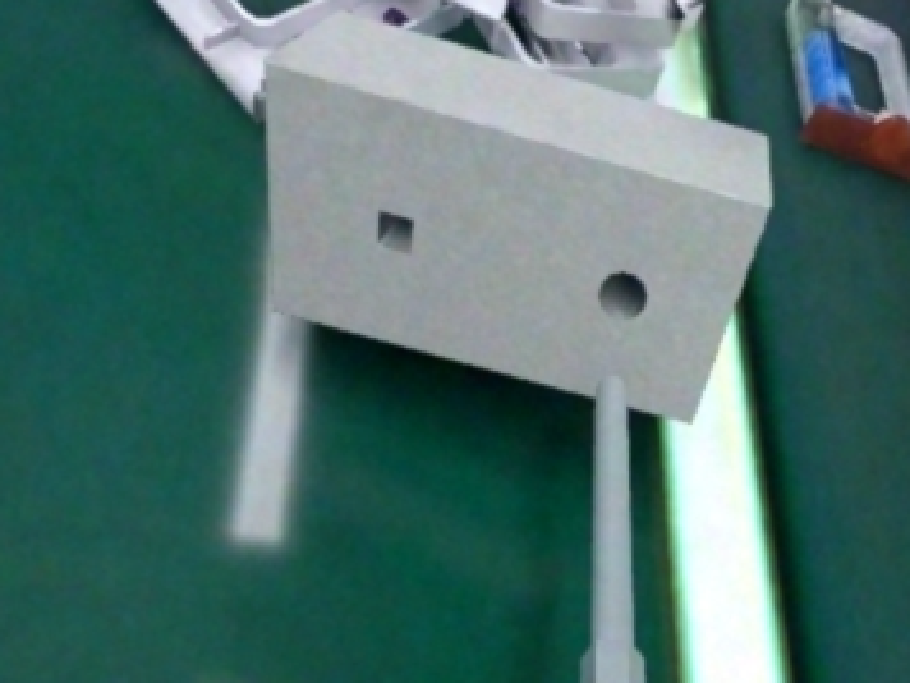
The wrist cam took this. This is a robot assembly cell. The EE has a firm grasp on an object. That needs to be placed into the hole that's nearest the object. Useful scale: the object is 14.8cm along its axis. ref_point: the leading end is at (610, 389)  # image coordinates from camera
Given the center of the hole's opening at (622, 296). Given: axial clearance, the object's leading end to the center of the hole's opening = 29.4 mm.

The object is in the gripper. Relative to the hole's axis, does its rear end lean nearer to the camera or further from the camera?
nearer

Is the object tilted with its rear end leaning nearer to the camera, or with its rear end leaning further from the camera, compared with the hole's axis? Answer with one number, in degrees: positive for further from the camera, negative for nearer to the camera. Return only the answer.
-2

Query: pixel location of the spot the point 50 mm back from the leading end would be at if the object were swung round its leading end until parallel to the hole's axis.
(583, 519)

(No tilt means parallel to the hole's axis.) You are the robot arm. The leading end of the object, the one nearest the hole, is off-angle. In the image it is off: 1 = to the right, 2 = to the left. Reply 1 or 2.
2

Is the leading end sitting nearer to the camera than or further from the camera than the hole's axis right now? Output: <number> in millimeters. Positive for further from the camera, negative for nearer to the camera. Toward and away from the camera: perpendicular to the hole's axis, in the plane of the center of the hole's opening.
+8.9

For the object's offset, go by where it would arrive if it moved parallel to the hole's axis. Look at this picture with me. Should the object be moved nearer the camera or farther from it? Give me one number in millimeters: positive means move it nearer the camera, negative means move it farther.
+8.9 mm

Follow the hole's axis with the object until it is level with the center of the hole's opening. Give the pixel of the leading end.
(622, 331)

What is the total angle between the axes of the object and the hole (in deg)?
6°
